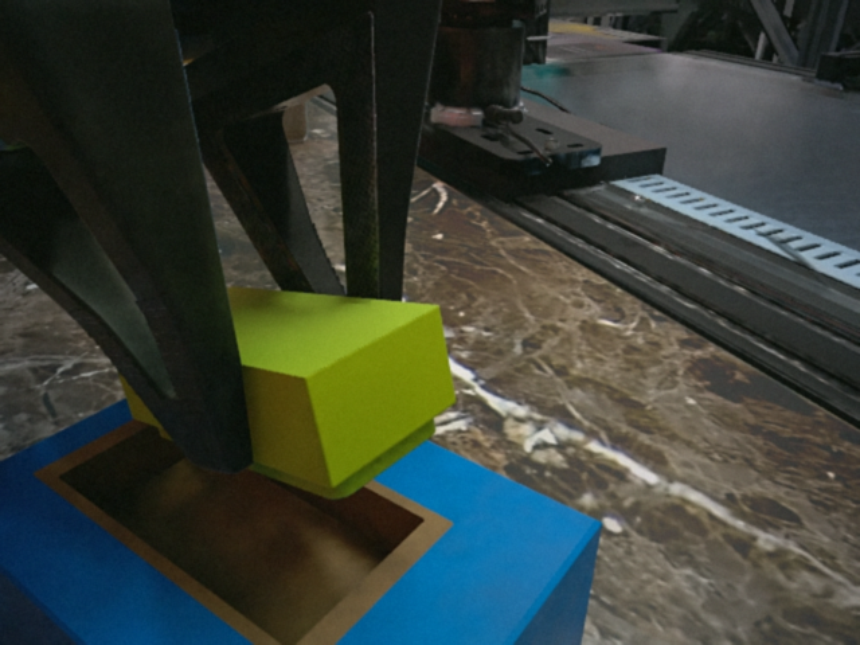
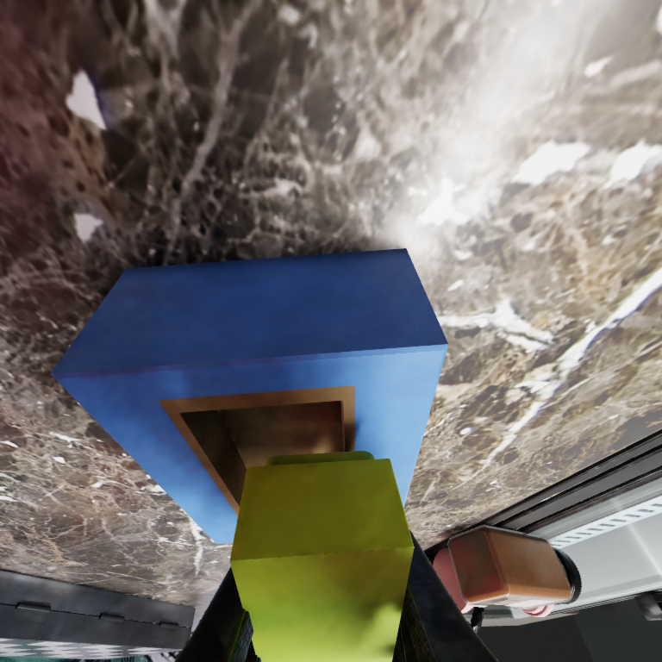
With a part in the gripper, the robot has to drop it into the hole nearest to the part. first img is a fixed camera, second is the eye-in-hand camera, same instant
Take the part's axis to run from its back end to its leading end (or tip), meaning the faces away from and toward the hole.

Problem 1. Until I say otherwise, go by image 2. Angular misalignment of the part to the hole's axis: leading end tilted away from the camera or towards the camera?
Away
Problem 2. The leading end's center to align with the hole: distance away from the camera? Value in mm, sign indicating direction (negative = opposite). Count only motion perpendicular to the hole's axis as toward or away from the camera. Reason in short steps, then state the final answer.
Image 2: leading end at (321, 526), hole at (283, 473)
Image 1: leading end at (289, 433), hole at (235, 497)
Let g be the gap along the axis, d the offset away from image 2's camera, and s the offset to the right in image 2
s ≈ 10.8 mm
In image 2 it looks 13.5 mm out along the axis: 0.91 g + 0.41 d - 0.02 s = 13.5
In image 1 it looks 10.2 mm out along the axis: 0.76 g - 0.57 d + 0.31 s = 10.2
Solving: g = 12.8 mm, d = 5.0 mm
Final answer: -5.0
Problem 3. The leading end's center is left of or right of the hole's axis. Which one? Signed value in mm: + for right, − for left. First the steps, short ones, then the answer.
Leading end at (321, 526), hole at (283, 473)
Gap along the axis ≈ 12.8 mm
Pushed straight in, it lands at (320, 480)
Its miss has a component of 36.5 px right
Scale that way ≈ 3.37 px/mm
Offset = 36.5 / 3.37 = 10.8 mm
Final answer: 10.8
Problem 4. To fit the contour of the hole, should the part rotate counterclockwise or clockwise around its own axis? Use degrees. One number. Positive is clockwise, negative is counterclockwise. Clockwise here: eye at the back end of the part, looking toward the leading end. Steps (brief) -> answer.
Across its leading end, its midline runs from (273, 530) to (369, 523)
Matched to the hole, that would run from (273, 531) to (369, 521)
So it's rolled about 3° clockwise
Final answer: -3
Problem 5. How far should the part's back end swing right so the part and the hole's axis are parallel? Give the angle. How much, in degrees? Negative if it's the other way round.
0
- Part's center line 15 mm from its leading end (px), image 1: (271, 363)
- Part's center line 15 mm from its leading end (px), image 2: (324, 589)
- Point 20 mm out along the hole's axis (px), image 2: (279, 554)
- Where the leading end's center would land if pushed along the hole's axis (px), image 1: (294, 482)
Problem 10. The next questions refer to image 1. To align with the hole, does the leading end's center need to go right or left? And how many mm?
11.8 mm left
